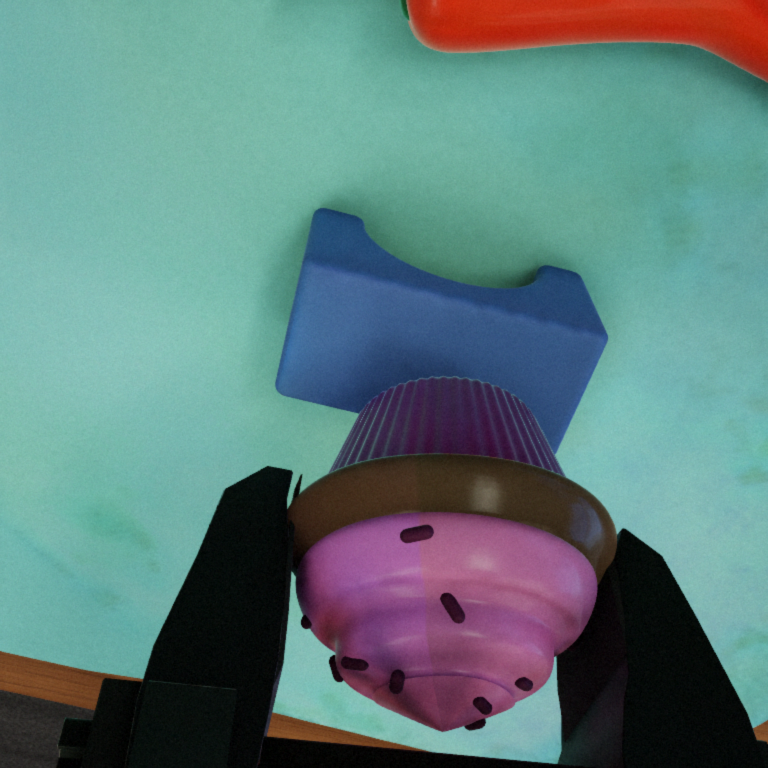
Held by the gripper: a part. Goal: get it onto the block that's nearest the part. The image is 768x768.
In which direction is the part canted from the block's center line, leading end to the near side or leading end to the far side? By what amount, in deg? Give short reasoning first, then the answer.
Leading end at (445, 426)
50 mm back along its center line: (444, 726)
If it were straight, that would be at (460, 659)
The difference has a component of 86.8 px to the far side
At about 5.05 px/mm, that's 86.8 / 5.05 = 17.2 mm
Its back end leans asin(17.2 / 50) = 20° that way, so its leading end points to the near side
Final answer: 20° to the near side

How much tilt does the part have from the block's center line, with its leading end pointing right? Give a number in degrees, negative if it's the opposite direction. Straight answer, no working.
3

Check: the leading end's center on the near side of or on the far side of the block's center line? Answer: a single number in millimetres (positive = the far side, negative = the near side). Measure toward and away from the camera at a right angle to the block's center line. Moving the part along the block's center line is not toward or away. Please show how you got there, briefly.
Leading end at (445, 426), block at (440, 369)
Gap along the axis ≈ 18.7 mm
Pushed straight on, it lands at (442, 370)
Its miss has a component of 1.2 px to the far side
Scale that way ≈ 4.49 px/mm
Offset = 1.2 / 4.49 = 0.3 mm
Final answer: 0.3
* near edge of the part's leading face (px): (440, 370)
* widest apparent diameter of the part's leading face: 181 px
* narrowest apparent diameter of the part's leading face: 104 px
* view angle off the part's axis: 55°
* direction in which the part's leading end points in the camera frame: [0.05, -0.79, 0.61]
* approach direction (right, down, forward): [0.02, -0.53, 0.85]
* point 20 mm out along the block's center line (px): (443, 430)
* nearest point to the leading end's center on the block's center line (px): (443, 425)
